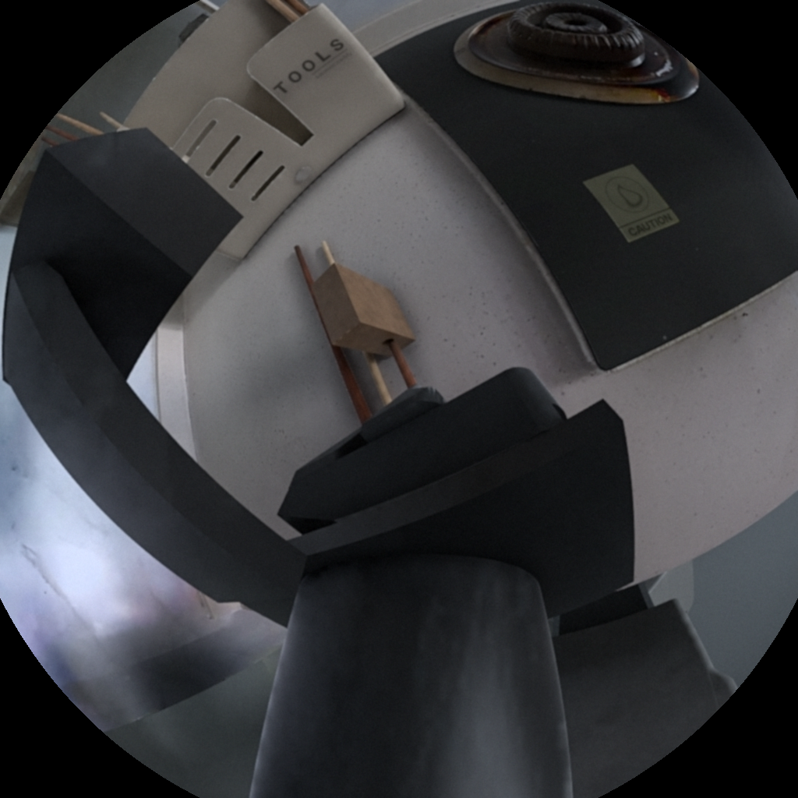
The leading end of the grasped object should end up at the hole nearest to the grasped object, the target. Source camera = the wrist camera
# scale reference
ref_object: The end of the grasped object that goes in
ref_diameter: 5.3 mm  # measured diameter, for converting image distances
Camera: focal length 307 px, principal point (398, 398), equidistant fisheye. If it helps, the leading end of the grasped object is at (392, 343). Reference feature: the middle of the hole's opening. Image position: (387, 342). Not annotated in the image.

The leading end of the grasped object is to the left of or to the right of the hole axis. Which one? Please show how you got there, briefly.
Leading end at (392, 343), hole at (387, 342)
Gap along the axis ≈ 0.8 mm
Pushed straight in, it lands at (391, 342)
Its miss has a component of 3.6 px to the right
Scale that way ≈ 1.93 px/mm
Offset = 3.6 / 1.93 = 1.9 mm
Final answer: Right
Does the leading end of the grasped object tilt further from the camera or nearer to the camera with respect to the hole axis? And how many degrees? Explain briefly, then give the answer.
If it were straight, the grasped object would be seen about 66° from end-on
It's seen about 66° from end-on
Its tail end leans 66 - 66 = 0°
Final answer: 0 degrees
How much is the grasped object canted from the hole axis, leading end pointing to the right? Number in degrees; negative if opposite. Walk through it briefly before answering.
Leading end at (392, 343)
20 mm back along its center line: (407, 376)
If it were straight, that would be at (407, 376)
The difference has a component of 0.2 px to the right
At about 2.01 px/mm, that's 0.2 / 2.01 = 0.1 mm
Its tail end leans asin(0.1 / 20) = 0° that way
Final answer: 0
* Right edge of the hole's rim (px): (394, 339)
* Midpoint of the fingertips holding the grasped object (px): (417, 400)
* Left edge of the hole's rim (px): (381, 345)
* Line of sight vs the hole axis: 65 degrees
